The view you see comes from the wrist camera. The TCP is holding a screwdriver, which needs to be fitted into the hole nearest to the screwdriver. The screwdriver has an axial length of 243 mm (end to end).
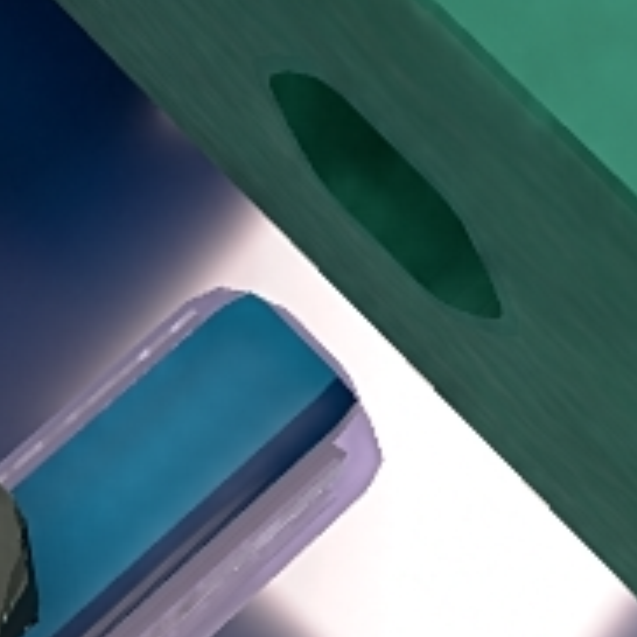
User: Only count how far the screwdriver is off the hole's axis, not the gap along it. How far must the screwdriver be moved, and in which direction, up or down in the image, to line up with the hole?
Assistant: 7 mm up
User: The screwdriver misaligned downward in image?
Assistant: Yes
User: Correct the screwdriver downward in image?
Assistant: No
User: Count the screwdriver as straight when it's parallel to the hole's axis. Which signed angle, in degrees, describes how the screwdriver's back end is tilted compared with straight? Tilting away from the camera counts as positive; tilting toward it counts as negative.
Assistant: -4.3°
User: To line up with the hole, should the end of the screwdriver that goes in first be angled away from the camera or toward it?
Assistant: toward
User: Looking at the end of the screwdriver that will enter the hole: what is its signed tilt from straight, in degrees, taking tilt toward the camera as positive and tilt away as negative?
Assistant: -4.3°
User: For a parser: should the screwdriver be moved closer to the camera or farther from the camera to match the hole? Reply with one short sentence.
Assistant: It should be moved closer to the camera.
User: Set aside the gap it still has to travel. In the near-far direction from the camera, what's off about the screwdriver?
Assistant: It's too far from the camera.
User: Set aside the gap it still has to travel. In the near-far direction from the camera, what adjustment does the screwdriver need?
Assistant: Move it nearer the camera.
